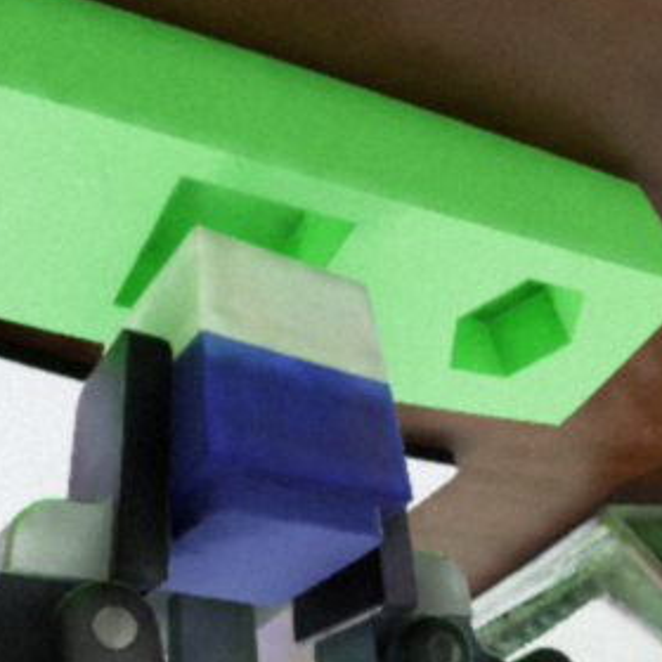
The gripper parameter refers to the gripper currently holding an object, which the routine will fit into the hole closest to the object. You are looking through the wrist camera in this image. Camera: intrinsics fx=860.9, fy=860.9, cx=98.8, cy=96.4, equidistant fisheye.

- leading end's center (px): (233, 315)
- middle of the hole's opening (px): (231, 266)
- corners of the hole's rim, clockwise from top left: (180, 174), (357, 223), (272, 341), (112, 304)
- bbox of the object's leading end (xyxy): [103, 222, 368, 389]
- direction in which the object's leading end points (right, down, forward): [0.04, -0.58, 0.81]
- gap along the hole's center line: 19.2 mm
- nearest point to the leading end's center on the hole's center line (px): (241, 347)
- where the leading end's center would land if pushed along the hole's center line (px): (223, 234)

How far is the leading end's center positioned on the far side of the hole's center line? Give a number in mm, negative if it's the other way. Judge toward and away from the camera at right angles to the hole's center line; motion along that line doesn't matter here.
-8.5

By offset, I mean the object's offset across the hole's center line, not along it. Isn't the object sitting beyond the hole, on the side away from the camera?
No

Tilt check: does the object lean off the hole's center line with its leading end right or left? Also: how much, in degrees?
1° right

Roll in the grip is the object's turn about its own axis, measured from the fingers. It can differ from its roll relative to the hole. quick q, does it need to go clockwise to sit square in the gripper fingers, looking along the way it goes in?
no

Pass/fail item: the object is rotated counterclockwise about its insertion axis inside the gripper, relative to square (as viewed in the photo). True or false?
False

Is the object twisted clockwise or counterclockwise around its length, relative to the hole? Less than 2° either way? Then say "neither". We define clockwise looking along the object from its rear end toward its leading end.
clockwise

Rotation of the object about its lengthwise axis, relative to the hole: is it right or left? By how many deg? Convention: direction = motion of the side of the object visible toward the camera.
6° right
